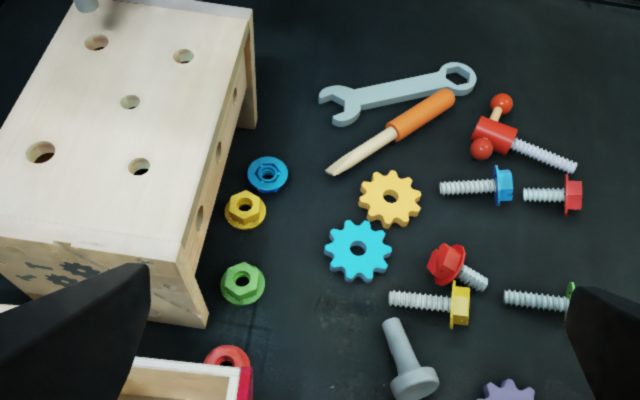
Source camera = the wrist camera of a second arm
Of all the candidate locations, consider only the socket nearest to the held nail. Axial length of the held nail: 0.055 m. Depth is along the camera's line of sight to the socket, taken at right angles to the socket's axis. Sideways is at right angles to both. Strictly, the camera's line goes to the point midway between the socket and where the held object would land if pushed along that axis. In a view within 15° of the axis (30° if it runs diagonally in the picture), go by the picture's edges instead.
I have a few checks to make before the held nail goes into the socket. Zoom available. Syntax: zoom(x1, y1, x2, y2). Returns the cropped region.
zoom(50, 0, 150, 100)
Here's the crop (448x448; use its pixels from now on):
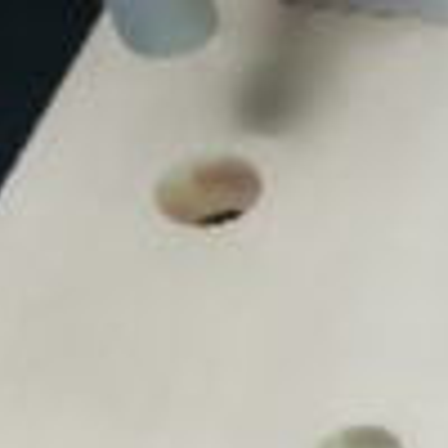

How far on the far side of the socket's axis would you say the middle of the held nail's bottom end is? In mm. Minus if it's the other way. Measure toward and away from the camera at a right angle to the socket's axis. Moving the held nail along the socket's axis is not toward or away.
2.3

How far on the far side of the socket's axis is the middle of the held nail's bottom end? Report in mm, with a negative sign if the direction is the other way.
2.3

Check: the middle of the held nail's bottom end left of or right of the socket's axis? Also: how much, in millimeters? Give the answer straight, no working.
right, 3.1 mm

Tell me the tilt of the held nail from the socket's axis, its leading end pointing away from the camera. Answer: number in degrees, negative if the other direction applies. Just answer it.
-4

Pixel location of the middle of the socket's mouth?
(208, 189)

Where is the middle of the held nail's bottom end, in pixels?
(171, 27)

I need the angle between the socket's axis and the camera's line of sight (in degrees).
50 degrees

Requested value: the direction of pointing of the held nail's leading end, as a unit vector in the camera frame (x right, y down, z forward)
[0.00, 0.55, 0.83]

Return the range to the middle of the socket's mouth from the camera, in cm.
40.8 cm

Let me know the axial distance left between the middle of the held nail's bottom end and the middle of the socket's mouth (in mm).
27.2 mm

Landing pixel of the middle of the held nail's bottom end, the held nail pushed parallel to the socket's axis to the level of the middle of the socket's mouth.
(225, 174)

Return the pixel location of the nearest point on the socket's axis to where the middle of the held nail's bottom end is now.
(152, 43)
